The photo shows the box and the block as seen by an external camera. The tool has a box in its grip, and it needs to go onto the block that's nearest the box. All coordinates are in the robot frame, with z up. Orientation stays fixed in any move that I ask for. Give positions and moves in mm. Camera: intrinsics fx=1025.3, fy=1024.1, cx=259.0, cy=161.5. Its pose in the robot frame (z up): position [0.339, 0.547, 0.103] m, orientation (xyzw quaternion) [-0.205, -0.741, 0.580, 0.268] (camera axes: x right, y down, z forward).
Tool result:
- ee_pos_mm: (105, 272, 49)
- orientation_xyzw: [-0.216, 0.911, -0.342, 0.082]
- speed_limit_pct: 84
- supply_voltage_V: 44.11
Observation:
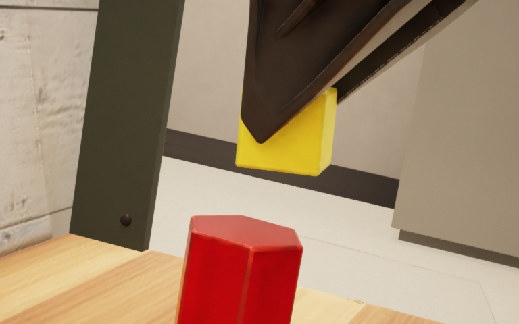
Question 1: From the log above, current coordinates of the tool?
(105, 272, 49)
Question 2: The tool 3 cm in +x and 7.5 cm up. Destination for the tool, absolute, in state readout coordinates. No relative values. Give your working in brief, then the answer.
Now at (105, 272, 49)
Move by (30, 0, 75)
x: 105 + 30 = 135
y: 272 + 0 = 272
z: 49 + 75 = 124
Final answer: (135, 272, 124)
